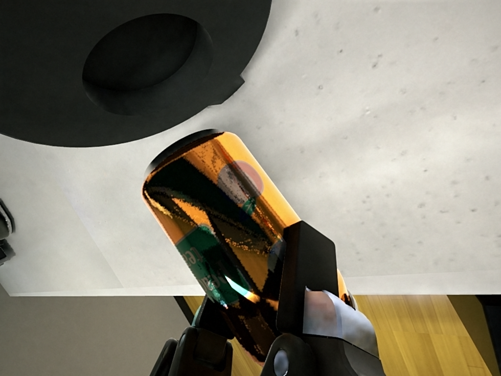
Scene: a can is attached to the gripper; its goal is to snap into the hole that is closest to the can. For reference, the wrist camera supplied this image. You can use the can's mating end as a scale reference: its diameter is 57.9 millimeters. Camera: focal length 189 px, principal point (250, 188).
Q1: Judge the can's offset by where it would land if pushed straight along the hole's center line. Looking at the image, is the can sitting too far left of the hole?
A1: Yes

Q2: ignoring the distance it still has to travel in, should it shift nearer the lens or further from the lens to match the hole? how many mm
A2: nearer the lens, 14 mm

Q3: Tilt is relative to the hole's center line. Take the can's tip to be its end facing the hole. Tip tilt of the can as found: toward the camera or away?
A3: As found, the tip is tilted 10° away from the camera.

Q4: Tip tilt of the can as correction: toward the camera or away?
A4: As correction, the tip should be tilted 10° toward the camera.

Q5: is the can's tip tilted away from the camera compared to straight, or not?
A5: yes
